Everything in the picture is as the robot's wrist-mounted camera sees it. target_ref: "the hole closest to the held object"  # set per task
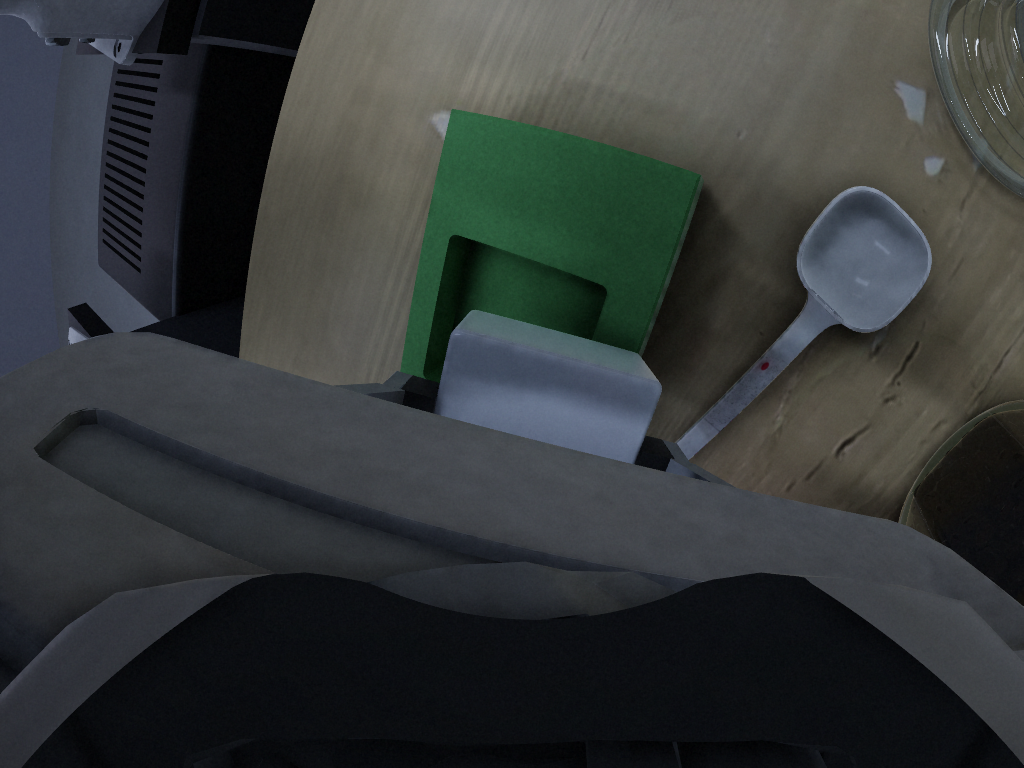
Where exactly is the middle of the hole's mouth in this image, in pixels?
x=504, y=336

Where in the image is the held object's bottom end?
x=534, y=412

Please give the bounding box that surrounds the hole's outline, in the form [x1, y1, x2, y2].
[422, 232, 609, 438]

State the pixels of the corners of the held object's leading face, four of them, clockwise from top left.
x=469, y=307, x=643, y=354, x=589, y=503, x=434, y=464

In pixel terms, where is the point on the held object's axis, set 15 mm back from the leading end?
x=533, y=431

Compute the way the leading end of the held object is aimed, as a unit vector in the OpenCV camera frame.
[0.06, -0.32, 0.95]

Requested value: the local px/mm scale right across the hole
2.7

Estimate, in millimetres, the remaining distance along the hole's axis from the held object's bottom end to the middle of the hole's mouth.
13 mm

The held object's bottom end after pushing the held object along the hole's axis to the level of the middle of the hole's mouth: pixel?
x=547, y=397

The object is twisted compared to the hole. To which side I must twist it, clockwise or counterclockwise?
Clockwise

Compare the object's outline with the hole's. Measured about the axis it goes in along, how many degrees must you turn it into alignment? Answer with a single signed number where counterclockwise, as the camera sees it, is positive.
-2 degrees

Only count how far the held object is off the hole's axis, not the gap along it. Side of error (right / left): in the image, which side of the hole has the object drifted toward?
Right

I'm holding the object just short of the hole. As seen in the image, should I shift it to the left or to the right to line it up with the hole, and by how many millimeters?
To the left, 16 mm

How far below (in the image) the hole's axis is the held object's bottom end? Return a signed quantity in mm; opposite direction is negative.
20

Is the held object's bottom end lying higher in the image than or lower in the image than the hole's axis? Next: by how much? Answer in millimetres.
lower, 20 mm

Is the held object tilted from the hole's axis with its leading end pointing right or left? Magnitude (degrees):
left, 19°

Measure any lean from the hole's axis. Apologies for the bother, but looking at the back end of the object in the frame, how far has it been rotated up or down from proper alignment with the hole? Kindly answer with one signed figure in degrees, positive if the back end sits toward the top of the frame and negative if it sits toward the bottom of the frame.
+4°

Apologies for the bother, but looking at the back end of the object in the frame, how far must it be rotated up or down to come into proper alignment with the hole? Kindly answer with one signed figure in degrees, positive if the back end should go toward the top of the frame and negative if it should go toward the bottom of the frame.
-4°

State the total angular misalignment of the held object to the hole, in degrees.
20°
